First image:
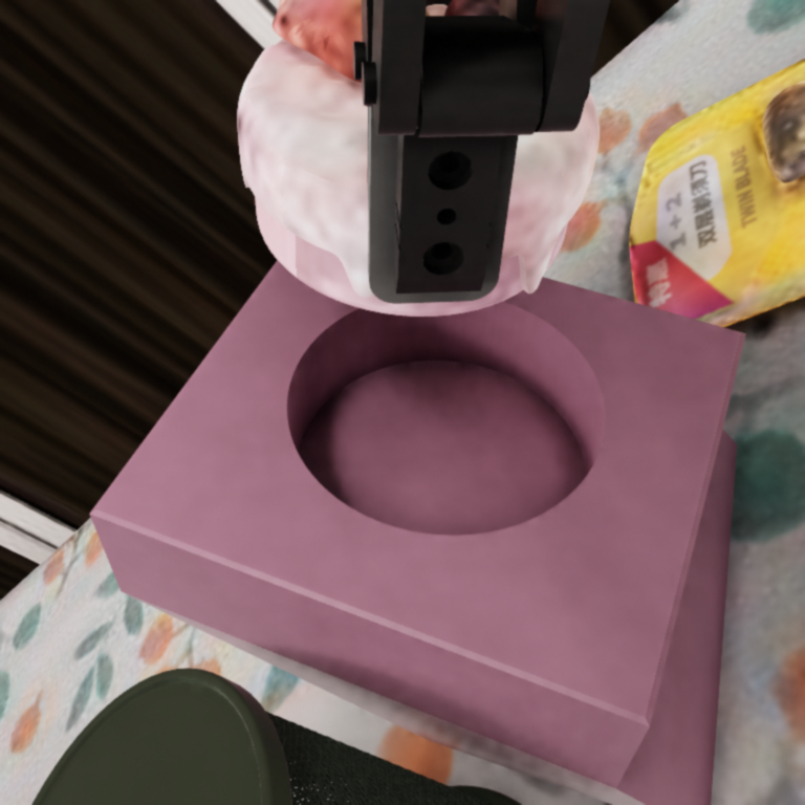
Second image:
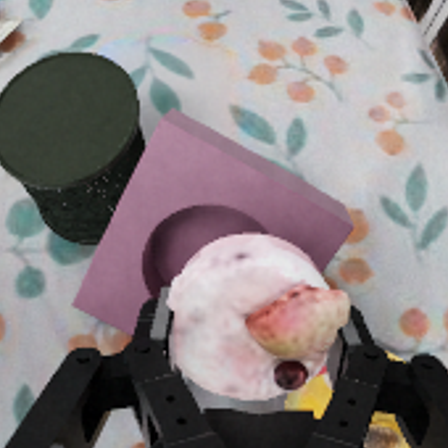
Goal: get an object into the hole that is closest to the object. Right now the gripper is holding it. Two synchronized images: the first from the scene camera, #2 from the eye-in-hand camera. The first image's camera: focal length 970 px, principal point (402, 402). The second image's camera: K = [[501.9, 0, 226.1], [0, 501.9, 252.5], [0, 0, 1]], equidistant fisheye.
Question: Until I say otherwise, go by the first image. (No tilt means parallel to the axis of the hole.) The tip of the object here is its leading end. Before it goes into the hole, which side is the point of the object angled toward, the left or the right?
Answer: It's angled toward the left.
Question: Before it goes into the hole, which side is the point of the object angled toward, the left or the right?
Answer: It's angled toward the left.
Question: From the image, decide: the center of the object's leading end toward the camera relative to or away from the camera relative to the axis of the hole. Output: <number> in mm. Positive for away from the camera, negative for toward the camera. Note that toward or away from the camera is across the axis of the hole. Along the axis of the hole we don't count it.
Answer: +18.5
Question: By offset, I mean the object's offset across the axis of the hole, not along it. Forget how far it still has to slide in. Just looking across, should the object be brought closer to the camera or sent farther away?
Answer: closer
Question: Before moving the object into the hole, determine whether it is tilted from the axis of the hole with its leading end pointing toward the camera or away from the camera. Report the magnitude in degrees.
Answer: Toward, 1 degree
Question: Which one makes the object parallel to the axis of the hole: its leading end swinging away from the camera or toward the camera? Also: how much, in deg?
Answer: Away, 1 degree
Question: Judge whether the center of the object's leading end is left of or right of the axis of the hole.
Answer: Left
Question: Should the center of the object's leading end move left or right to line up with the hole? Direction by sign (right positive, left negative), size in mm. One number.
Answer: +9.4
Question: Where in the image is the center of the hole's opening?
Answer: (446, 400)
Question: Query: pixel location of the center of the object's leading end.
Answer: (411, 215)
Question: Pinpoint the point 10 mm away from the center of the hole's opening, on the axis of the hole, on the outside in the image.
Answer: (448, 369)
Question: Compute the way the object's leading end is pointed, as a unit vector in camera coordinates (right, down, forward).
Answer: [-0.06, 0.66, 0.75]
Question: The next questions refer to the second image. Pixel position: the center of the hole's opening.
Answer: (211, 271)
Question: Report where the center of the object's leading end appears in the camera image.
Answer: (250, 298)
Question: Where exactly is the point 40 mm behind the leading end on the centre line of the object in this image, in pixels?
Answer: (249, 360)
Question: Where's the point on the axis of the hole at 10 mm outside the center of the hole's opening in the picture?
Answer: (209, 281)
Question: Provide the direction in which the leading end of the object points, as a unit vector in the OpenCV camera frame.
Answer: [0.05, -0.47, 0.88]
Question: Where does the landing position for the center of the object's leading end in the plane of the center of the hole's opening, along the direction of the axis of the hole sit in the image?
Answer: (252, 261)
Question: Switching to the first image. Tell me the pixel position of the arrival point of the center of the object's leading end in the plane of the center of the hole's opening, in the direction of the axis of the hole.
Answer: (407, 337)
